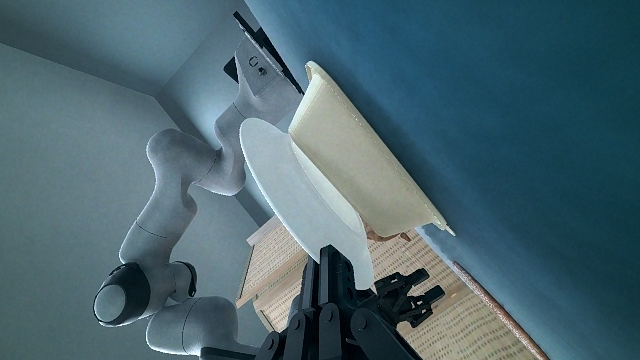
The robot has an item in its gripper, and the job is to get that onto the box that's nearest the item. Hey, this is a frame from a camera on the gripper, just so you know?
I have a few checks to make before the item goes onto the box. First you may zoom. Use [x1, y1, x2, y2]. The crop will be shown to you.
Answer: [230, 80, 430, 280]
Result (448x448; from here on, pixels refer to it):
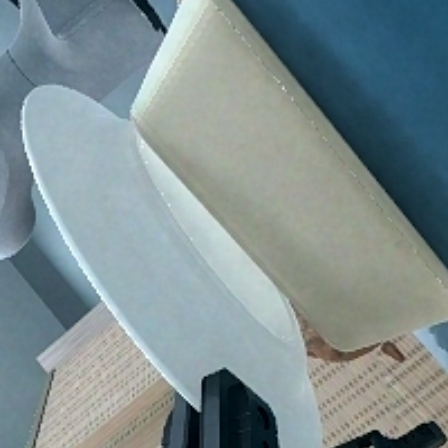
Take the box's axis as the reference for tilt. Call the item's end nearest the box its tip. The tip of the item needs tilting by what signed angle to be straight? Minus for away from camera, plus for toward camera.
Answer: -3°
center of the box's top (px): (234, 226)
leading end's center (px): (223, 232)
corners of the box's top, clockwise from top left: (124, 121), (148, 119), (303, 292), (342, 361)
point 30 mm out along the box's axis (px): (188, 265)
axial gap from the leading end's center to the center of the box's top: 6.1 mm
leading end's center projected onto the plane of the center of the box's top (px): (233, 224)
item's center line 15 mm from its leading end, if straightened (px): (200, 252)
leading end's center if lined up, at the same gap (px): (224, 234)
